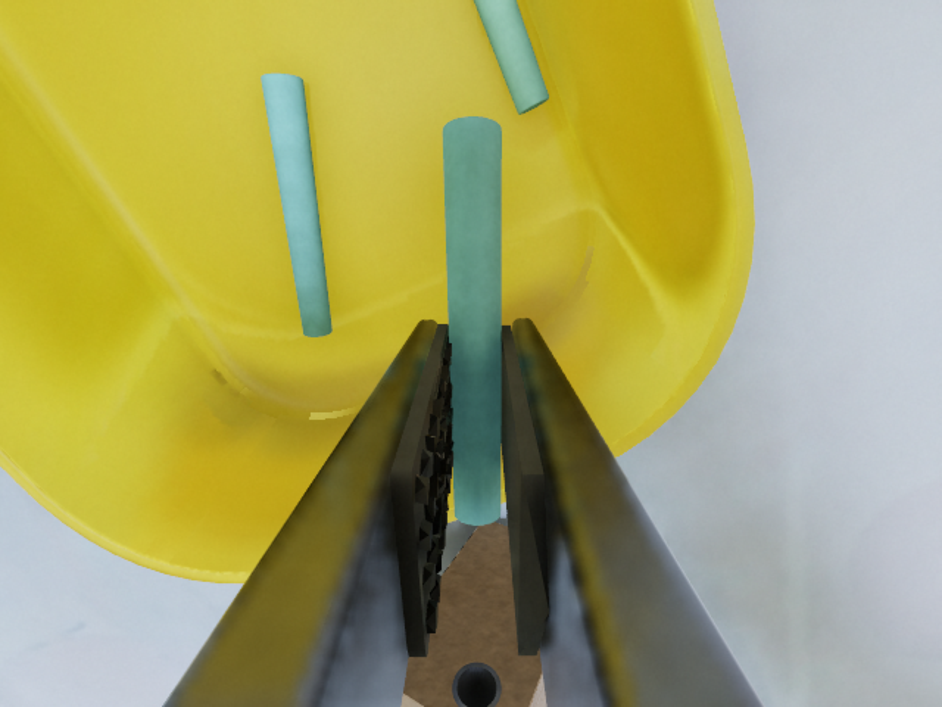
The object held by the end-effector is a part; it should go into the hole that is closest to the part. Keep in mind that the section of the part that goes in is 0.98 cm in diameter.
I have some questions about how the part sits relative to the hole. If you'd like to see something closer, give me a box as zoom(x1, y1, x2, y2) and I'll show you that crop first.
zoom(270, 267, 710, 707)
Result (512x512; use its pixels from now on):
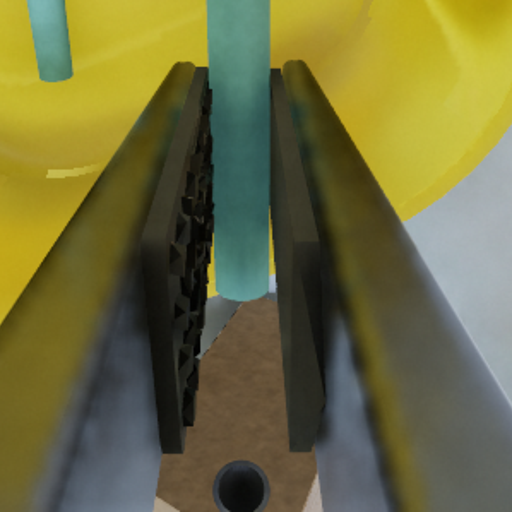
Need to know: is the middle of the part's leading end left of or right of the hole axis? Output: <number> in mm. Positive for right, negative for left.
0.5
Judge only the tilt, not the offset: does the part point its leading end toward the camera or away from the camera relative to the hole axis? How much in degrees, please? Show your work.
If it were straight, the part would be seen about 49° from end-on
It's seen about 64° from end-on
Its rear end leans 64 - 49 = 15° away from the camera, so its leading end points toward the camera
Answer: Toward, 15 deg
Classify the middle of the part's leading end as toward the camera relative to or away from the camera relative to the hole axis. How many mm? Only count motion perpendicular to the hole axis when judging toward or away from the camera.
Toward, 8.7 mm
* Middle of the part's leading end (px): x=242, y=288
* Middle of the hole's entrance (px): x=241, y=488
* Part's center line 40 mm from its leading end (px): x=238, y=52
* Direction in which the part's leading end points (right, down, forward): [0.02, 1.00, 0.09]
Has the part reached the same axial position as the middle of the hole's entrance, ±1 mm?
No
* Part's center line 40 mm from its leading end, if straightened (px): x=240, y=61
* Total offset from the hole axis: 8.8 mm
